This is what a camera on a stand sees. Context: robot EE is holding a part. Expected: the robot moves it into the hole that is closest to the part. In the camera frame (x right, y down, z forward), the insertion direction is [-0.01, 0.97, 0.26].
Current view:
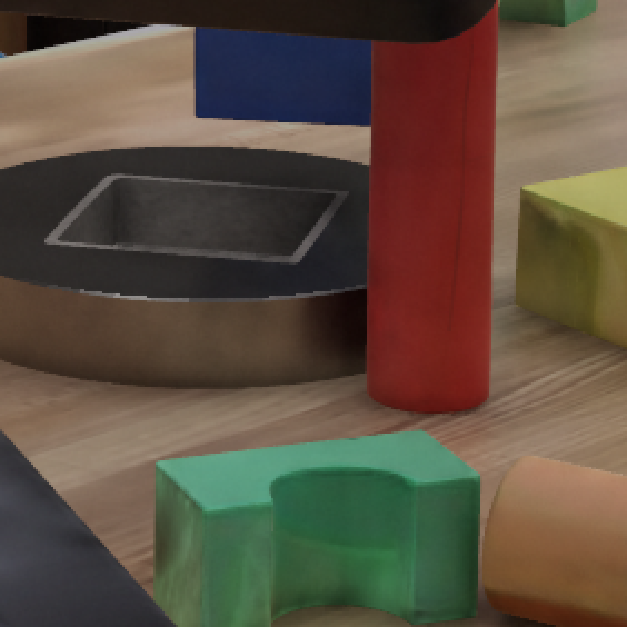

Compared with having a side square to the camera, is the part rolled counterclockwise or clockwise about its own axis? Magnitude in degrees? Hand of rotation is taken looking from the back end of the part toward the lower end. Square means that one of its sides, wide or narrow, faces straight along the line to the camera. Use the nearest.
Clockwise, 10°
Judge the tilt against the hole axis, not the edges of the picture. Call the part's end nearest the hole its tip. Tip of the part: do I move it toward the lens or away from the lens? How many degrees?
Away from the lens, 3°
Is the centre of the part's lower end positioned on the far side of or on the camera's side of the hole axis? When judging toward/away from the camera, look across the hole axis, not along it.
Far side
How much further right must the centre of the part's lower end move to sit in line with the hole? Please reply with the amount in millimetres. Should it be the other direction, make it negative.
-41.7
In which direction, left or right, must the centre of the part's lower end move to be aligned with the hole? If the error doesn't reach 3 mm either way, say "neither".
Left
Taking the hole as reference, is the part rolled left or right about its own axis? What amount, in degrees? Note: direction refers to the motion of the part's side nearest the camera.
Right, 1°
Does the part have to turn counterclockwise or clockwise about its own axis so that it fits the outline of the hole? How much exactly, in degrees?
Clockwise, 1°
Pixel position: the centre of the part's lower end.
x=328, y=99
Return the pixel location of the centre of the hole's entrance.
x=199, y=216
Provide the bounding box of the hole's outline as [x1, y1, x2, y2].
[53, 176, 337, 260]
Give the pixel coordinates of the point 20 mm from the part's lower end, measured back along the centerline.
x=329, y=39
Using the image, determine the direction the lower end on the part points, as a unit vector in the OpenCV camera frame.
[0.00, 0.98, 0.21]
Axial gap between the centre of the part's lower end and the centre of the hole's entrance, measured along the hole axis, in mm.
35.2 mm
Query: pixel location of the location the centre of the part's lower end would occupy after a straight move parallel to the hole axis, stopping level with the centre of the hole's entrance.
x=326, y=202
